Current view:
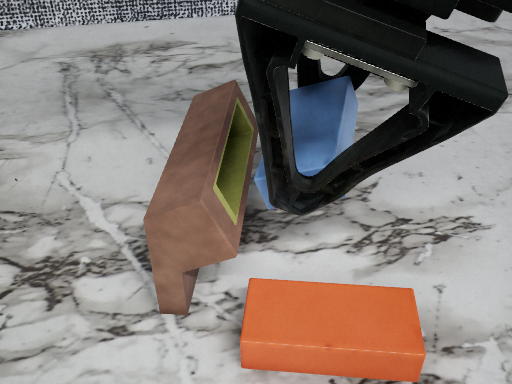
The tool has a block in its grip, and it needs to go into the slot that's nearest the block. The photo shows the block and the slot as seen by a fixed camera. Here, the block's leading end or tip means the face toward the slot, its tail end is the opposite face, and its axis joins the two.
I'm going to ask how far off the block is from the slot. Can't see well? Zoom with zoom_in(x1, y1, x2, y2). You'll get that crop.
zoom_in(190, 30, 430, 270)
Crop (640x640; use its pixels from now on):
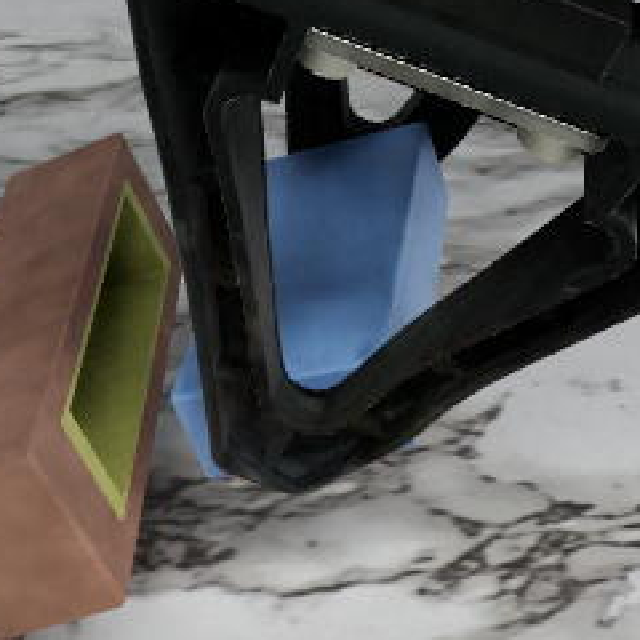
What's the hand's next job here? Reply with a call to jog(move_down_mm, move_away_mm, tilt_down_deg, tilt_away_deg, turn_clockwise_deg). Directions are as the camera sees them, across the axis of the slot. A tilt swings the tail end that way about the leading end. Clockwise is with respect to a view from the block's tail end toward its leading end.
jog(-2.0, -0.3, -7, 6, 1)
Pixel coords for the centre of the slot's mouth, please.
(124, 331)
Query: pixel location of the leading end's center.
(231, 307)
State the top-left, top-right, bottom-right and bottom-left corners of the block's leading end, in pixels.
(252, 162), (282, 237), (207, 481), (166, 399)
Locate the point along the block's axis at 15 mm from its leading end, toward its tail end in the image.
(328, 288)
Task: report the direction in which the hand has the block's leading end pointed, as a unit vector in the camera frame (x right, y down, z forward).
[-0.90, 0.15, 0.41]
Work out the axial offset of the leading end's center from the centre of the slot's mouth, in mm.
16.8
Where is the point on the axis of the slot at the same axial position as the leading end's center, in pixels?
(226, 295)
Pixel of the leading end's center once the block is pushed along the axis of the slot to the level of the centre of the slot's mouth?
(129, 343)
